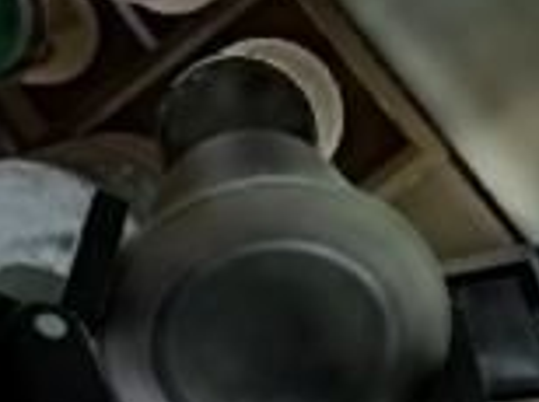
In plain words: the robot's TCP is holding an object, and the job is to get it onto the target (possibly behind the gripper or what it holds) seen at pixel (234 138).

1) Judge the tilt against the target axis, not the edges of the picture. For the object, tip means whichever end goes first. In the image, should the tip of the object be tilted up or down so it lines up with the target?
down
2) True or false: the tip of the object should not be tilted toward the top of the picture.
True
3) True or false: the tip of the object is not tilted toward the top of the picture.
False
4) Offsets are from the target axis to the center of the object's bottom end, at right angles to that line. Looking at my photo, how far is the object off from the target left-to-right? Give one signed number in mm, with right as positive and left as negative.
+8 mm
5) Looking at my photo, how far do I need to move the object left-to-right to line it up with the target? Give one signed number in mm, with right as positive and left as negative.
-8 mm
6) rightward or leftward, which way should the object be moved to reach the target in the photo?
leftward
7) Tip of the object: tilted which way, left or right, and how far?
8° to the left
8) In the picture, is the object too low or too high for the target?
It's too low in the picture.
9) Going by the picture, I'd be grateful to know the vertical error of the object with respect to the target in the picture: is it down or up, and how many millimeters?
Down, 18 mm
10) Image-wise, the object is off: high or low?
Low
